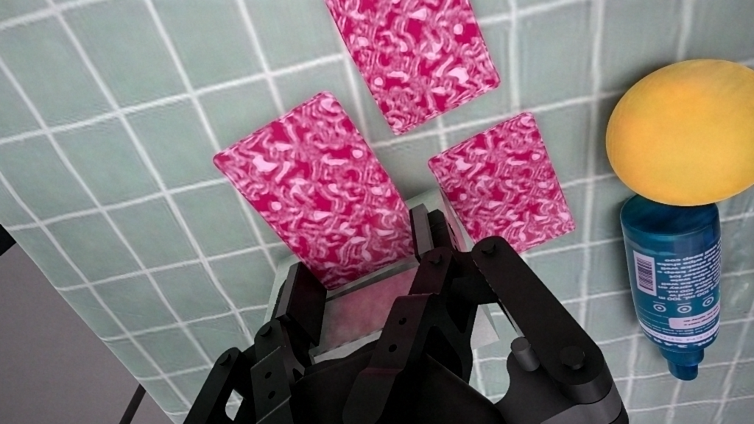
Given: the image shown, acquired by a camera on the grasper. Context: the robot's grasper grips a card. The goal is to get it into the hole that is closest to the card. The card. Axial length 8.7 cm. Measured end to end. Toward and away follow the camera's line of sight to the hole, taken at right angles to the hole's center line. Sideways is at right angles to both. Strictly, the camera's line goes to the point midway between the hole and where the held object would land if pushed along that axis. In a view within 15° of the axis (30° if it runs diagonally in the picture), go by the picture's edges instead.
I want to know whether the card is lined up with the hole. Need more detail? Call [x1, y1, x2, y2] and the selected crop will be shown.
[240, 70, 540, 370]
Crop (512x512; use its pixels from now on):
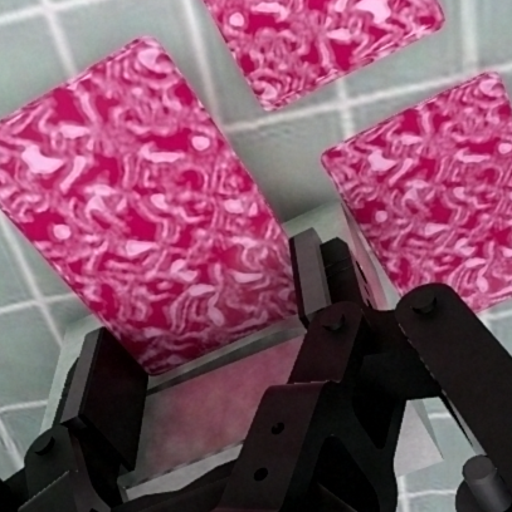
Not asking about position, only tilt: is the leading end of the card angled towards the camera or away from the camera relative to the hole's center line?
Away
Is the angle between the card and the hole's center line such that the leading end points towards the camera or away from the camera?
Away
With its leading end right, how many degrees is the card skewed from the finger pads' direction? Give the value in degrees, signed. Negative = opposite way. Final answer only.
0
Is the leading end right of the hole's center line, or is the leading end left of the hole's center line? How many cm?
1.16 cm right
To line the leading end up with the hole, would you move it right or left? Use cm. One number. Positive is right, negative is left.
-1.16
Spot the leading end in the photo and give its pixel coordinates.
(237, 341)
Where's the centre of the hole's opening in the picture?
(205, 367)
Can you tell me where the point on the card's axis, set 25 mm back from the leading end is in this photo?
(192, 281)
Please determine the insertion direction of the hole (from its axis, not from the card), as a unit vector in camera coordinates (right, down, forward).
[0.48, 0.73, 0.49]
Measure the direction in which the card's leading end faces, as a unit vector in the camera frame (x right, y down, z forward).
[0.48, 0.70, 0.53]
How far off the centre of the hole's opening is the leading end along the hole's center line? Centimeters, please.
0.03 cm
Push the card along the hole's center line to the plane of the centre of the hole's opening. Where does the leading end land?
(238, 341)
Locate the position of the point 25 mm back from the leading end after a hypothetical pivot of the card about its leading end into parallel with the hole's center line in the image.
(193, 278)
